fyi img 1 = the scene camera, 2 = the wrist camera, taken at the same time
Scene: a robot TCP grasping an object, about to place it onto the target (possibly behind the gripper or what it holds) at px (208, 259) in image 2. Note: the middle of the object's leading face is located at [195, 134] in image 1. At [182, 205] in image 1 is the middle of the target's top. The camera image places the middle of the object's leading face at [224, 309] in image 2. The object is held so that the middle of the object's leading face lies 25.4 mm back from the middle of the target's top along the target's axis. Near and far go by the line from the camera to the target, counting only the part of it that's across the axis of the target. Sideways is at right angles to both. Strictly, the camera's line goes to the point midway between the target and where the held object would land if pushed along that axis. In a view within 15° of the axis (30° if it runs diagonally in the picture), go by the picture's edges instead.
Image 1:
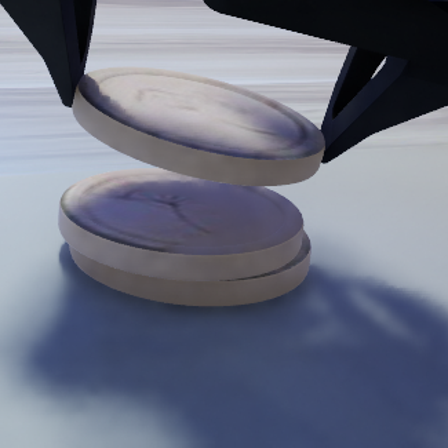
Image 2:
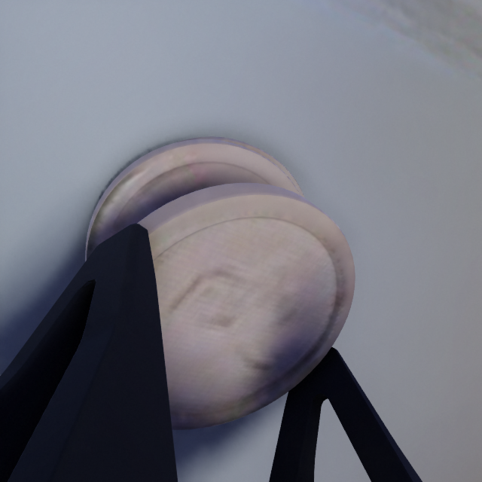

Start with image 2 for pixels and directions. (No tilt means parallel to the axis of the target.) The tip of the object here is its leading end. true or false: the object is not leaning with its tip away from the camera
true
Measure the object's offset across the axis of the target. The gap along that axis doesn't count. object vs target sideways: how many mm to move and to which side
3 mm, right
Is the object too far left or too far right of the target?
left
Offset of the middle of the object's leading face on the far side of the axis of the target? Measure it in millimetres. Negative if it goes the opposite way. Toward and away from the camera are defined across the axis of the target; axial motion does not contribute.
4
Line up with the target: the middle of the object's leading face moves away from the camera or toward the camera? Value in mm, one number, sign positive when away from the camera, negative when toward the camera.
-4
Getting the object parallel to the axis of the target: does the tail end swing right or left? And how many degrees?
left, 1°
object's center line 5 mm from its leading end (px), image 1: [199, 119]
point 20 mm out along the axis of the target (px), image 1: [187, 146]
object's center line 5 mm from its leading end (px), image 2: [231, 319]
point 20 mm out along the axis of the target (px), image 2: [223, 285]
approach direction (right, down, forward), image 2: [-0.31, -0.35, 0.88]
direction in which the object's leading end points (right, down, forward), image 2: [-0.38, -0.46, 0.80]
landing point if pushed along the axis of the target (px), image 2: [204, 272]
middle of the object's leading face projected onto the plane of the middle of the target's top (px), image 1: [189, 210]
